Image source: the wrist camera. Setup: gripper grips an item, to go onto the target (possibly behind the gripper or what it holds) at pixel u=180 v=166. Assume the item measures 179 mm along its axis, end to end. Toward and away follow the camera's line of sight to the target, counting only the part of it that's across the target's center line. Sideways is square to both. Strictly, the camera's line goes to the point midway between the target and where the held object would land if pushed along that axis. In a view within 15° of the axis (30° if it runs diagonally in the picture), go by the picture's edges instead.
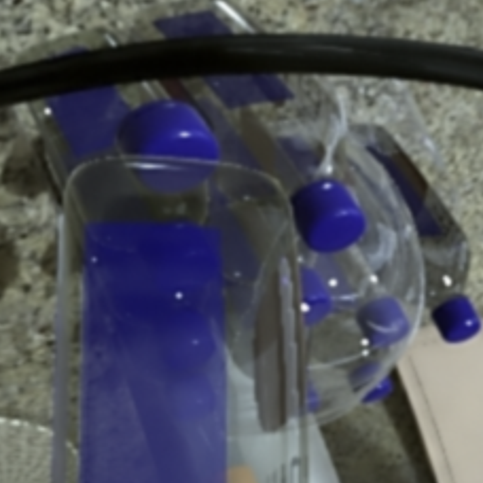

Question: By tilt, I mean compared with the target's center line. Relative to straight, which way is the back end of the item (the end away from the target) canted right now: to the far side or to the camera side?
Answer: Far side
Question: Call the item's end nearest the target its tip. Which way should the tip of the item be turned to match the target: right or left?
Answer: Left
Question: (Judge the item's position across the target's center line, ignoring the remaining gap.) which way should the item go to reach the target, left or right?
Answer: right
